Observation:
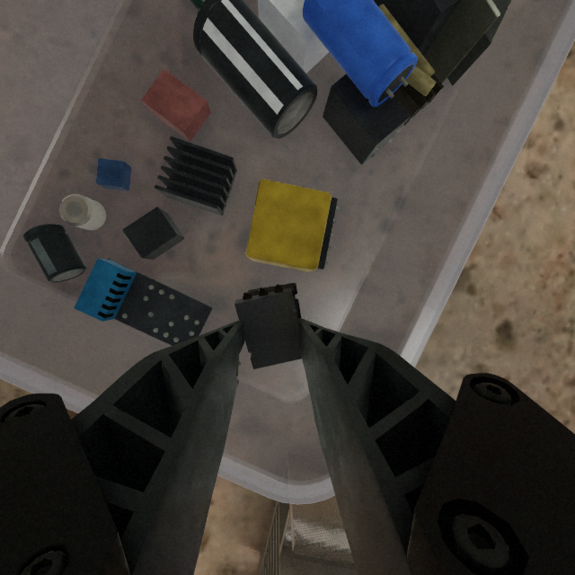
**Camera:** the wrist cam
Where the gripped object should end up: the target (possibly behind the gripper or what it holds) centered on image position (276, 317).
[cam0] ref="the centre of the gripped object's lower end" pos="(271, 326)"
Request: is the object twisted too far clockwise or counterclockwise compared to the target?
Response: counterclockwise
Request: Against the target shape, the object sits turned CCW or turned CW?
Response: CCW
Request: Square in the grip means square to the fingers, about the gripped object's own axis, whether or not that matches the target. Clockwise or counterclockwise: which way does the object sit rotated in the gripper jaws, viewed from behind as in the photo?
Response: Counterclockwise
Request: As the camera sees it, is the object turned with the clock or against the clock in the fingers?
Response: against
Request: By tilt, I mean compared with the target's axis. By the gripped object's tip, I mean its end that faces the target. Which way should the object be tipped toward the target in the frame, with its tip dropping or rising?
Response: dropping
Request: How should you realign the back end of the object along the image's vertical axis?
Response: Tilt it up
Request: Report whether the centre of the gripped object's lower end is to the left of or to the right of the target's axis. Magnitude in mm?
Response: 1.8 mm left
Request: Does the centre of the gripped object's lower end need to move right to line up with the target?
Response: Yes
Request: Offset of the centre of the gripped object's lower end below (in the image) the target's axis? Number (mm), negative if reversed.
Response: 1.5
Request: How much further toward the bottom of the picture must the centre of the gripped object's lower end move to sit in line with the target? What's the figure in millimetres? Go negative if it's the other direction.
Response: -1.5
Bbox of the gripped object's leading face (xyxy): [236, 287, 305, 362]
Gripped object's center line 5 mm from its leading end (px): (271, 332)
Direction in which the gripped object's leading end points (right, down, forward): [-0.05, -0.28, 0.96]
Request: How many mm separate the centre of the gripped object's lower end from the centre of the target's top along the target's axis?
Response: Hard to tell from nearly end-on: about 7 to 19 mm. A look from the side would help.
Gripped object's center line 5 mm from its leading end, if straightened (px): (271, 328)
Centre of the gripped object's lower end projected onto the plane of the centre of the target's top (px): (272, 321)
